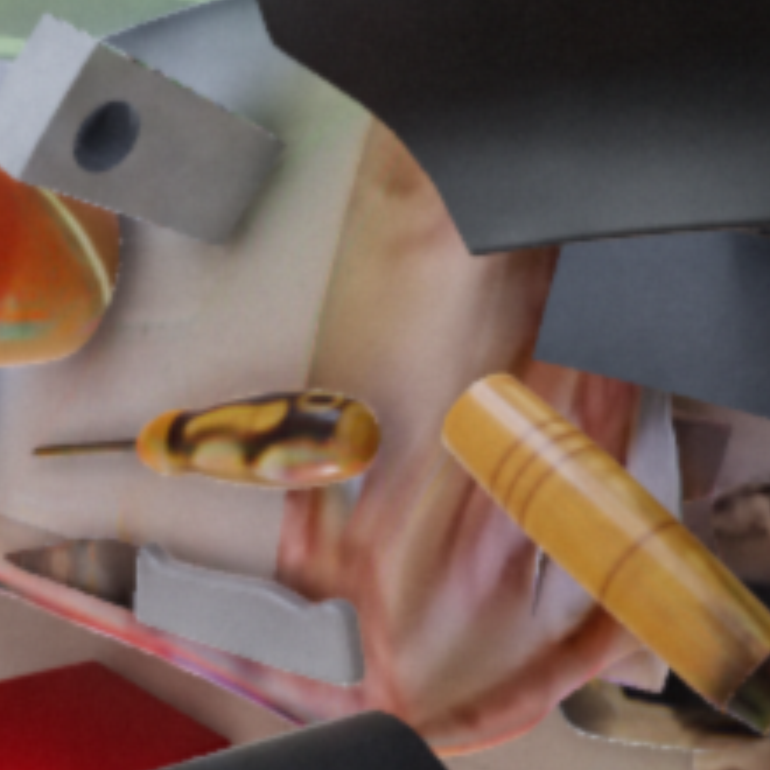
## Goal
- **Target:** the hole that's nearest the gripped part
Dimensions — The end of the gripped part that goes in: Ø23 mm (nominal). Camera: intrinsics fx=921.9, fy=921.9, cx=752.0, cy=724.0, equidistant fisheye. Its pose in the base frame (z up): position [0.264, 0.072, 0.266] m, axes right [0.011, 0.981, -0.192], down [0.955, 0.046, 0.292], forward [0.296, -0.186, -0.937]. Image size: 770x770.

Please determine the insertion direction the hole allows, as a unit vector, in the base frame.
[-0.61, -0.79, 0.00]
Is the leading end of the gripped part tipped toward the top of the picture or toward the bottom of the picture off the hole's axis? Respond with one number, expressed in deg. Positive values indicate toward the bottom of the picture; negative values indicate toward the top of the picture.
-5
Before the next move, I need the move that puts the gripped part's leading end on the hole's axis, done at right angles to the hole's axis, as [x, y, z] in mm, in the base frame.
[-0.5, 0.4, -3.9]
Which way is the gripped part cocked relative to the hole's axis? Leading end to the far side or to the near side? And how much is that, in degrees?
9° to the far side
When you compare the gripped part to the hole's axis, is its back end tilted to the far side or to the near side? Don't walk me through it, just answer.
near side
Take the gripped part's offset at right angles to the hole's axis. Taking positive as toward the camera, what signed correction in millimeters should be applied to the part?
-4 mm
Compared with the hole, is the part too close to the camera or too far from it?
Too close
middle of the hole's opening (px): (107, 136)
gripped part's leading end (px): (480, 412)
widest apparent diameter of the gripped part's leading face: 97 px
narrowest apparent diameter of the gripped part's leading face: 49 px
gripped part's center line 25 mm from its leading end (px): (553, 481)
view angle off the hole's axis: 38°
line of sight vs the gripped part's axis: 58°
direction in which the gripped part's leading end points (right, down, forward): [-0.71, -0.69, 0.11]
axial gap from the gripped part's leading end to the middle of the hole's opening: 16.7 cm
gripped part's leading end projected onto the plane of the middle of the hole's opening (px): (97, 136)
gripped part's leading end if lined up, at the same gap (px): (489, 410)
